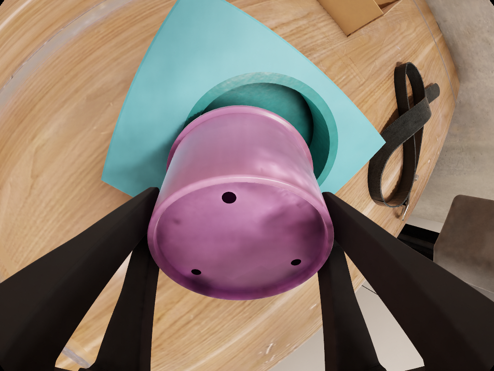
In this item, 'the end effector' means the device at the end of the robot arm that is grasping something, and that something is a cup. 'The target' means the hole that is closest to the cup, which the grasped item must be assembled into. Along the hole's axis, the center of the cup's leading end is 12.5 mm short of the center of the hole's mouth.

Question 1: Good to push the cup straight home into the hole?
No. Swing the cup's back end 4° to the far side, pivoting on its leading end. Move the cup 11 mm right and 3 mm to the near side. Then push it straight in.
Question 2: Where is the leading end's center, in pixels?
(239, 178)
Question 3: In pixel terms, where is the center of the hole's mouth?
(261, 155)
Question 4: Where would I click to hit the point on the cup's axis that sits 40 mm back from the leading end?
(241, 256)
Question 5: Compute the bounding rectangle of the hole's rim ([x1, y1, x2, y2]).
[189, 83, 329, 208]
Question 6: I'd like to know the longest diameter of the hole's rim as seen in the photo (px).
140 px
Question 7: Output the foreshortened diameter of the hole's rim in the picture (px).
124 px
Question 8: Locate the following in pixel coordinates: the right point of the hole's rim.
(329, 148)
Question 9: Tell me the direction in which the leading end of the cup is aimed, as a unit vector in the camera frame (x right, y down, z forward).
[-0.03, -0.53, 0.84]
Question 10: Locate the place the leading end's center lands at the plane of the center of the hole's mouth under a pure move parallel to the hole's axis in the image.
(239, 163)
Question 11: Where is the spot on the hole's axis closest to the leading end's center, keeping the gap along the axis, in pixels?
(265, 169)
